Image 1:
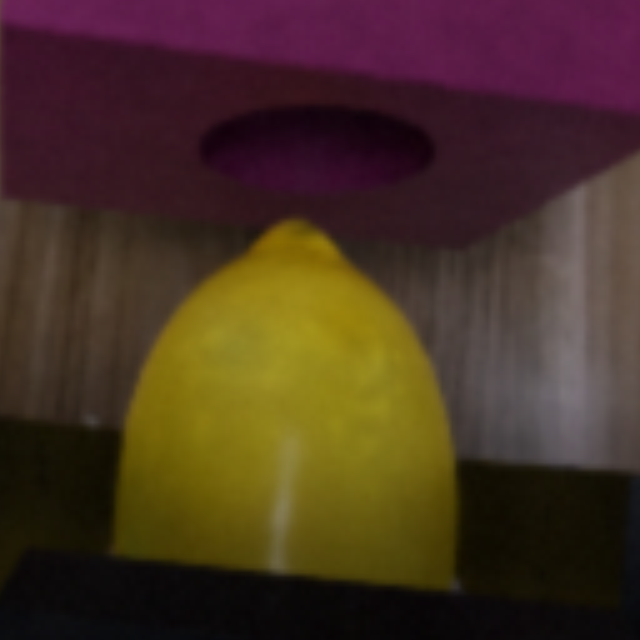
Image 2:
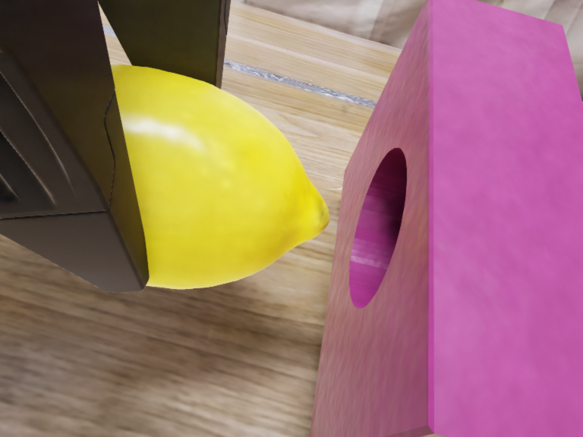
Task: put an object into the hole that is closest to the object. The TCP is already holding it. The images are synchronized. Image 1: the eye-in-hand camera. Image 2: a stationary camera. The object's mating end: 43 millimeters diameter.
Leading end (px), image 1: [296, 219]
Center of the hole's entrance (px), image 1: [314, 154]
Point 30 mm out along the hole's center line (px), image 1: [311, 310]
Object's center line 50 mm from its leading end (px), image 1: [283, 496]
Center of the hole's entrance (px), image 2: [374, 227]
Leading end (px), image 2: [329, 220]
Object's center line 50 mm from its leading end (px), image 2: [154, 179]
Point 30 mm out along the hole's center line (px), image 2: [266, 201]
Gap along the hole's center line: 12 mm
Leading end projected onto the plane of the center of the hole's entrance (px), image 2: [369, 230]
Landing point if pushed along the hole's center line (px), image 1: [298, 161]

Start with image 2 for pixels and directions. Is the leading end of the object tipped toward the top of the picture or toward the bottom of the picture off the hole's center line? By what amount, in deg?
Up, 0.4 degrees

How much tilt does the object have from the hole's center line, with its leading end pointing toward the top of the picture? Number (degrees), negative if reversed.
0.4

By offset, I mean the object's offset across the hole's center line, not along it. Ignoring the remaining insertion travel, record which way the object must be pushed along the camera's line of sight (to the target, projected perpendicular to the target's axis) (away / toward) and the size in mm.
Toward, 5 mm

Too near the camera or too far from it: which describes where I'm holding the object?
Too far from it.

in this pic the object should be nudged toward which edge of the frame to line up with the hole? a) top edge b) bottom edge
a

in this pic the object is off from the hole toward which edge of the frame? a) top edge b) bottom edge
b

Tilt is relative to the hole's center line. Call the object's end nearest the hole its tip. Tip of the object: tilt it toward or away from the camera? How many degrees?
Away, 2.2°

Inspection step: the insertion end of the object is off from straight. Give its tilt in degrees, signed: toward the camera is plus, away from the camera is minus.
2.2°

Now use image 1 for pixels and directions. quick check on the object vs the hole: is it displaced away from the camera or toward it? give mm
away from the camera, 4 mm

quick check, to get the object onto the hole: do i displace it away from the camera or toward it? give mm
toward the camera, 4 mm
